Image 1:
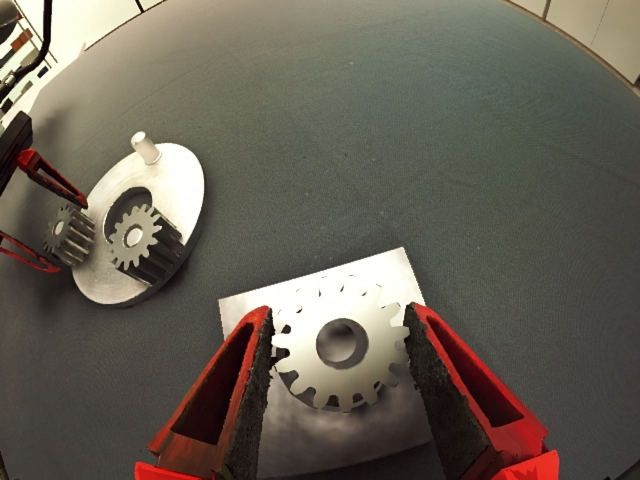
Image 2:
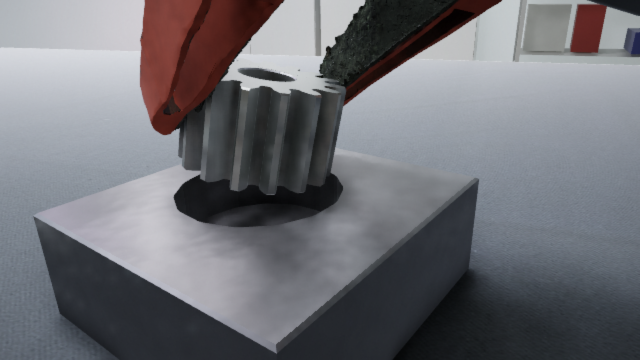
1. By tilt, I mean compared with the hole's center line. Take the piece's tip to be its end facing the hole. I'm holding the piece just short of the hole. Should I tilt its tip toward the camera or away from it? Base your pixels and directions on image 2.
Toward the camera.

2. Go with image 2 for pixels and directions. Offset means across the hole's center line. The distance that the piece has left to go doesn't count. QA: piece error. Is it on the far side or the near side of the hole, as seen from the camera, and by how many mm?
Far side, 5 mm

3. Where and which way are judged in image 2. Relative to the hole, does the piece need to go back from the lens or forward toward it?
Forward toward the lens, 5 mm.

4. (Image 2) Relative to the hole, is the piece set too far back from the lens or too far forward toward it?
Too far back from the lens, 5 mm.

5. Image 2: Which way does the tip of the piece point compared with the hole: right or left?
Left

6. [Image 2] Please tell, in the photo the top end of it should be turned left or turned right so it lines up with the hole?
left
